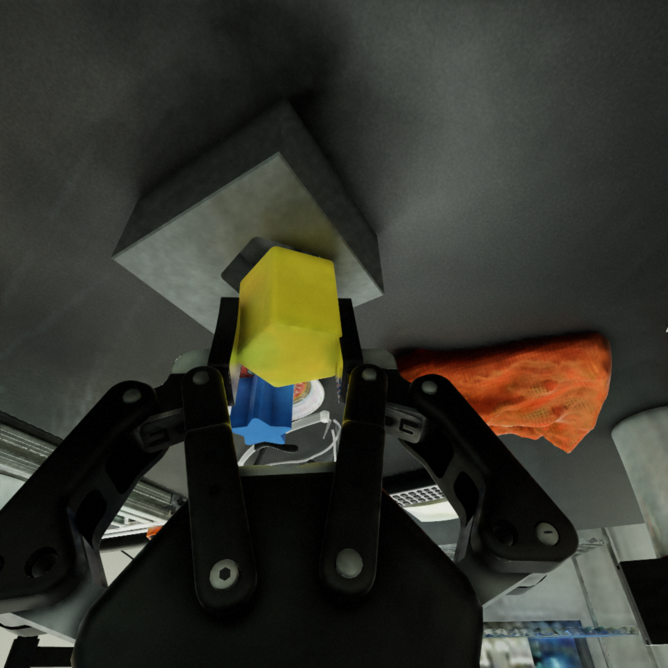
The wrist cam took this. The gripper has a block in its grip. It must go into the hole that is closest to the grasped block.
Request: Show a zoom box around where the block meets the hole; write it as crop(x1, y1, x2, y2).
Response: crop(130, 140, 410, 420)
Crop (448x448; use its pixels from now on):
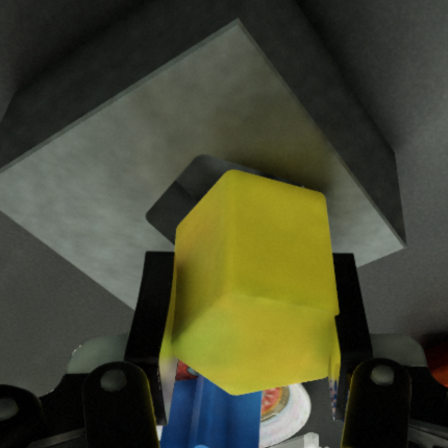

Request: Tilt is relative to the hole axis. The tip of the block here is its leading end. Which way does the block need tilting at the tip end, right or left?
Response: Right

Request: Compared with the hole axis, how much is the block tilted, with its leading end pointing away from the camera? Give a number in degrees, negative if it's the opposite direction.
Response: +1

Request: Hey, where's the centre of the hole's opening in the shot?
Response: [231, 221]

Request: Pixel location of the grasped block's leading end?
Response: [256, 228]

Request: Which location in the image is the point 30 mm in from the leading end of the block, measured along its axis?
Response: [258, 316]

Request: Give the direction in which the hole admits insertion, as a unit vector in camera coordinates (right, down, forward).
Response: [-0.02, -0.78, 0.63]

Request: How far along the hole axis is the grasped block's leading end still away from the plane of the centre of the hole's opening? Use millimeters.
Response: 2 mm

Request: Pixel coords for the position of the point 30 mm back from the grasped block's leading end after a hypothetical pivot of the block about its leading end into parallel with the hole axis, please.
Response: [251, 317]

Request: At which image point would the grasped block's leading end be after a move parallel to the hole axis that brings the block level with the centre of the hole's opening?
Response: [257, 222]
